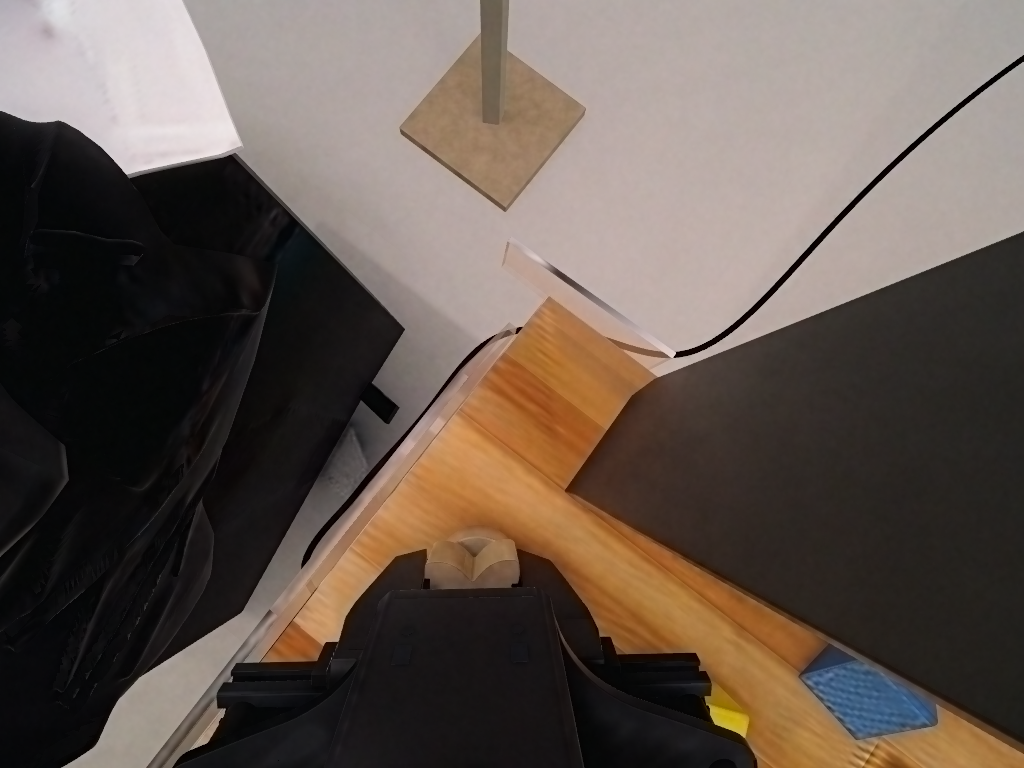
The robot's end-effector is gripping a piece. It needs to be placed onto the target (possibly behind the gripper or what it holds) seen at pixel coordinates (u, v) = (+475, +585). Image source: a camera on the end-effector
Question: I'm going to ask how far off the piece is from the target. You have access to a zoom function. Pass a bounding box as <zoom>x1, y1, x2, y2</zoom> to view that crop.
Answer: <zoom>370, 500, 570, 700</zoom>
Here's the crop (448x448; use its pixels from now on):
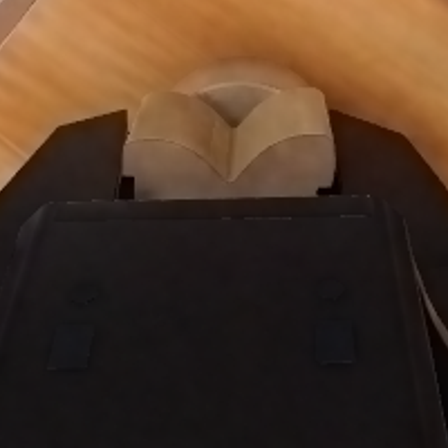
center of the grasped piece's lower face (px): (235, 182)
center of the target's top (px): (237, 190)
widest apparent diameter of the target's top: 221 px
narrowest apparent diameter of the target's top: 212 px
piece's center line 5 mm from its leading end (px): (234, 193)
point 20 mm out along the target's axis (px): (233, 228)
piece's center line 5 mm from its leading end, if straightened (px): (234, 190)
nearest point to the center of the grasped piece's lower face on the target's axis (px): (236, 197)
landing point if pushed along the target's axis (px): (235, 176)

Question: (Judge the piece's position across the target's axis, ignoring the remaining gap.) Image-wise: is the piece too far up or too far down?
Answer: Too far up

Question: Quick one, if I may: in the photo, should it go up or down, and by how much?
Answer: Down, 1.9 mm

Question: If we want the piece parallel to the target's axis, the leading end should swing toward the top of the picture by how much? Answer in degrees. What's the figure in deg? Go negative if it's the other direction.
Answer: -3.7
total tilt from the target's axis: 3.7°
